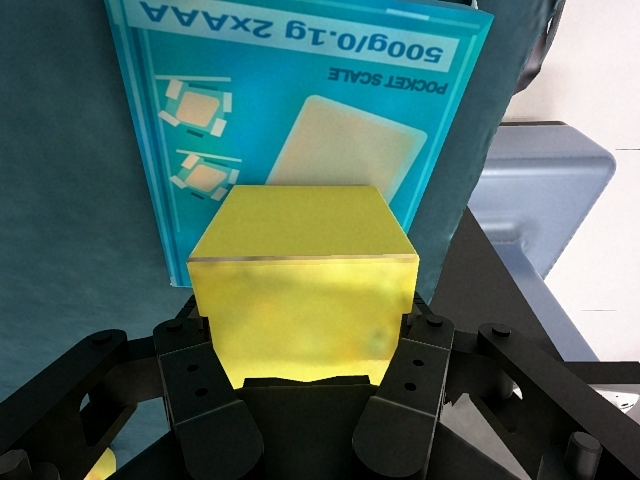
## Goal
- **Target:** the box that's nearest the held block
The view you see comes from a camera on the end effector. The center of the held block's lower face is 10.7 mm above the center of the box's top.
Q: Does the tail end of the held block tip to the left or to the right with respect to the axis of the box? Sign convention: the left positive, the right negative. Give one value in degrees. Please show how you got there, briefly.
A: Leading end at [305, 246]
50 mm back along its center line: [306, 305]
If it were straight, that would be at [307, 326]
The difference has a component of 1.7 px to the left
At about 2.41 px/mm, that's 1.7 / 2.41 = 0.7 mm
Its tail end leans asin(0.7 / 50) = 1° that way, so its leading end points to the right
Final answer: 1

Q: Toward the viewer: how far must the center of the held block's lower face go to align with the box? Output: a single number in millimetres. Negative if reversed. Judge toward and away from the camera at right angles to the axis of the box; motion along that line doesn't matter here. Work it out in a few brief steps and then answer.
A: Leading end at [305, 246], box at [290, 187]
Gap along the axis ≈ 10.7 mm
Pushed straight on, it lands at [305, 233]
Its miss has a component of 46.1 px away from the viewer
Scale that way ≈ 1.51 px/mm
Offset = 46.1 / 1.51 = 30.5 mm
Final answer: 30.5

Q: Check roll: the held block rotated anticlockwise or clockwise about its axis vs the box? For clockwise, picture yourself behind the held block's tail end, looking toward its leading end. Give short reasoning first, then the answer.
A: Across its leading end, its midline runs from [239, 247] to [371, 246]
Matched to the box, that would run from [239, 241] to [370, 252]
So it's rolled about 6° anticlockwise
Final answer: Anticlockwise

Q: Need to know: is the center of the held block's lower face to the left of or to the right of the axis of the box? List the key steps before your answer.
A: Leading end at [305, 246], box at [290, 187]
Gap along the axis ≈ 10.7 mm
Pushed straight on, it lands at [305, 233]
Its miss has a component of 15.2 px to the right
Scale that way ≈ 1.9 px/mm
Offset = 15.2 / 1.9 = 8.0 mm
Final answer: Right

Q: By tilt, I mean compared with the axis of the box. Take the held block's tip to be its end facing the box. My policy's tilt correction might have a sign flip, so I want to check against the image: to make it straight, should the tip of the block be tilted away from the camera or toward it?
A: The tip should be tilted toward the camera.

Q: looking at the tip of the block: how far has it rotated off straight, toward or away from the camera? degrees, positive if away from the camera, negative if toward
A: +15°
